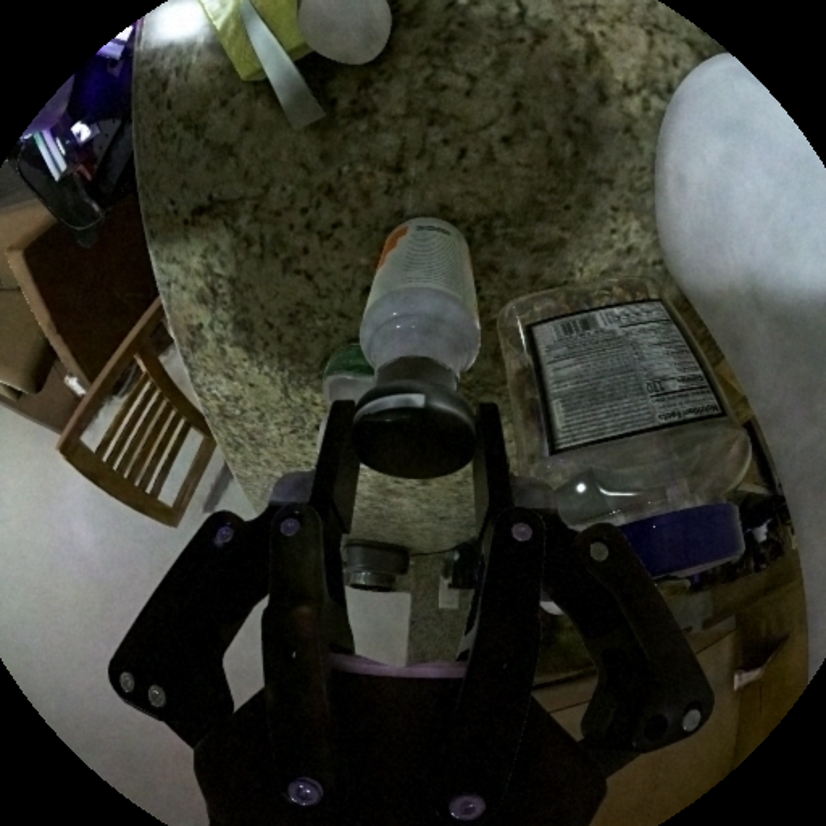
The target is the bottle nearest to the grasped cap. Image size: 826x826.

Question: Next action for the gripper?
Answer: It's lined up and straight, so guide it straight on.
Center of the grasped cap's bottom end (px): [414, 417]
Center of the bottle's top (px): [416, 386]
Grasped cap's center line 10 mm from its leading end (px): [413, 443]
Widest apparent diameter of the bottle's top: 87 px
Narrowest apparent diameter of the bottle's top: 56 px
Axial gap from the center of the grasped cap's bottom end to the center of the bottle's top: 14.0 mm
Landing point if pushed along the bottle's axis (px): [417, 385]
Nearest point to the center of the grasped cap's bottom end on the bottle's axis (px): [413, 418]
